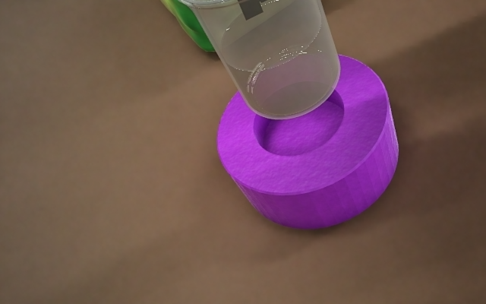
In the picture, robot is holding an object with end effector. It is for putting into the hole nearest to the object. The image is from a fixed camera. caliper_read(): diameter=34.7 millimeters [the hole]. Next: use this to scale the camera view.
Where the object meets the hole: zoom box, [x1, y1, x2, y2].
[206, 0, 486, 280]
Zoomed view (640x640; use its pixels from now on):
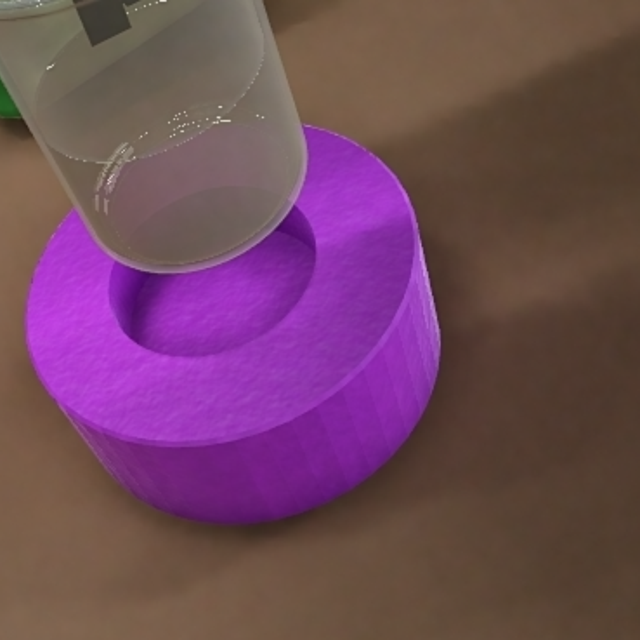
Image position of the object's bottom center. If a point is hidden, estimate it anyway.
[198, 193]
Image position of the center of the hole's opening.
[208, 267]
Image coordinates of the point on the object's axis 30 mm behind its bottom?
[129, 35]
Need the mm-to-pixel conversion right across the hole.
6.2
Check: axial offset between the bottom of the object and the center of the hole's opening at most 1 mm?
no
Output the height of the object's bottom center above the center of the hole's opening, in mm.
17.7 mm
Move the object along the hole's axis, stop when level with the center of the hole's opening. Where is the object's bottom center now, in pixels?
[230, 267]
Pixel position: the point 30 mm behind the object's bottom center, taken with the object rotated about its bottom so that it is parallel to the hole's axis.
[130, 36]
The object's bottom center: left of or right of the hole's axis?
right
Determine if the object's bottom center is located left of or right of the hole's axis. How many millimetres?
right, 3.2 mm
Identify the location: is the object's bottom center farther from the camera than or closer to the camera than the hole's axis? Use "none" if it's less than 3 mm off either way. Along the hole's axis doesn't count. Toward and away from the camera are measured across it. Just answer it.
none
